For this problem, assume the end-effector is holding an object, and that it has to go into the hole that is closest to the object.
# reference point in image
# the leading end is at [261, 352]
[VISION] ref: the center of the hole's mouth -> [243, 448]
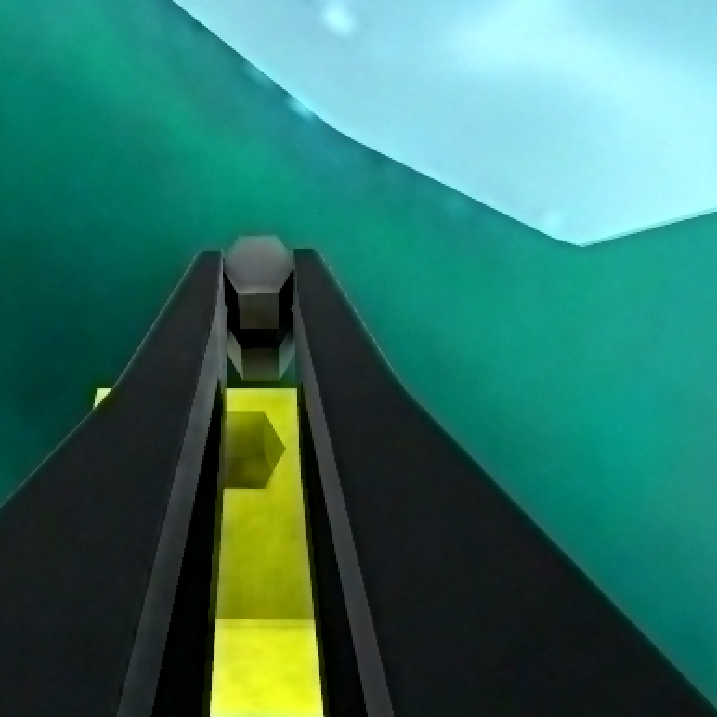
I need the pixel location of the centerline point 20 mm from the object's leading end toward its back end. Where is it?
[257, 260]

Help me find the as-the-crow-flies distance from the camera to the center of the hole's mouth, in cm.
14.5 cm

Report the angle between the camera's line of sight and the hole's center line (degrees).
31.7°

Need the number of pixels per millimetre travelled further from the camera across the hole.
6.5

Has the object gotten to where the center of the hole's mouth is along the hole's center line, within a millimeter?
no

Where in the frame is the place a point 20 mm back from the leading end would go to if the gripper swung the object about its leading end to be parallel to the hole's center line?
[258, 249]

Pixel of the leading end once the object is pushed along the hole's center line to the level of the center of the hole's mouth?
[263, 450]

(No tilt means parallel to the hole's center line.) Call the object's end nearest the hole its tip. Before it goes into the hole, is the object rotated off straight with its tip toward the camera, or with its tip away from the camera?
It's rotated with its tip away from the camera.

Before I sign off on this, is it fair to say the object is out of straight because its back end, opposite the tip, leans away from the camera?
No

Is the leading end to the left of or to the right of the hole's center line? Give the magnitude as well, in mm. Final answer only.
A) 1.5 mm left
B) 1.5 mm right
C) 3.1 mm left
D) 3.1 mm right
D

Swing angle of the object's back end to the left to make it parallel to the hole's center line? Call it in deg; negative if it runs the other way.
-0.5
